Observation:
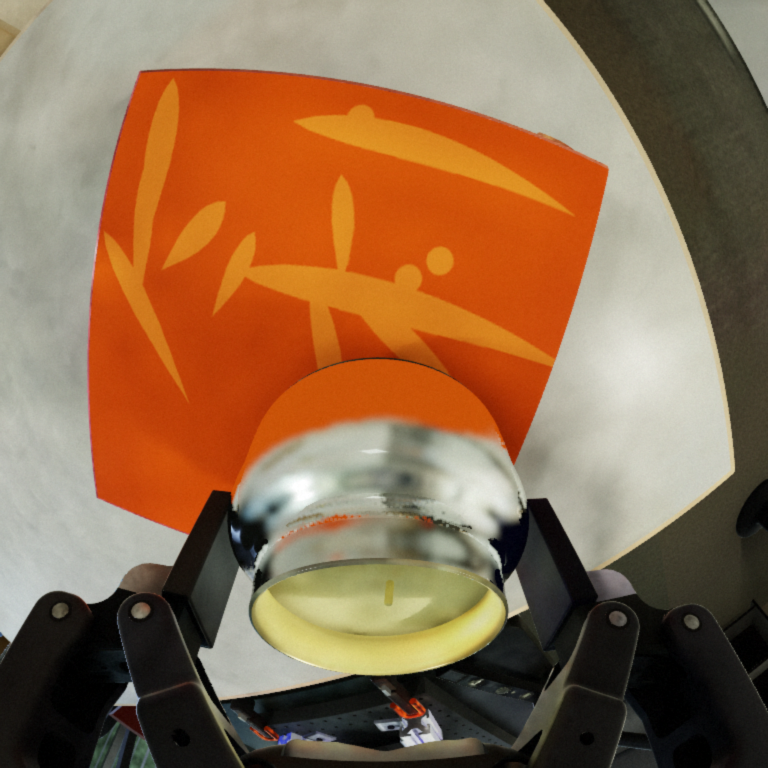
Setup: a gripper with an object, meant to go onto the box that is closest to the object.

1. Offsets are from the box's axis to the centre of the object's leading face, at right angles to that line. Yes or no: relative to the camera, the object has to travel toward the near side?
Yes
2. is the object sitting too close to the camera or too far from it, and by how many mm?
too far from the camera, 17.2 mm
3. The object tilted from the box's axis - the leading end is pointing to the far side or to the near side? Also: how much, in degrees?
Near side, 10.3°
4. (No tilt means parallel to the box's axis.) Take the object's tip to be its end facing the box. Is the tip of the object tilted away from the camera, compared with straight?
No
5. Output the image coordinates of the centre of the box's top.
(418, 387)
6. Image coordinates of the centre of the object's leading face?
(378, 465)
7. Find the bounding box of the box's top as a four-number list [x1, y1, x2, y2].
[256, 79, 612, 597]
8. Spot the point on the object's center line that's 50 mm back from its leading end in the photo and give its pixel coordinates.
(378, 596)
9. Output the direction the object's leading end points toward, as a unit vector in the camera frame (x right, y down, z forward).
[-0.01, -0.47, 0.88]
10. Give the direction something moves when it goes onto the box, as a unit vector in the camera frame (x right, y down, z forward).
[0.00, -0.31, 0.95]
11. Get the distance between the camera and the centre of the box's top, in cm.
15.0 cm
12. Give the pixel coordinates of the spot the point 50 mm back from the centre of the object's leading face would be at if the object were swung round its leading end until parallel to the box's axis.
(374, 573)
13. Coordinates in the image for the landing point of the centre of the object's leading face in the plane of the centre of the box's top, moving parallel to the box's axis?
(379, 432)
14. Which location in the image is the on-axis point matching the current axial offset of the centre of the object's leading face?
(424, 413)
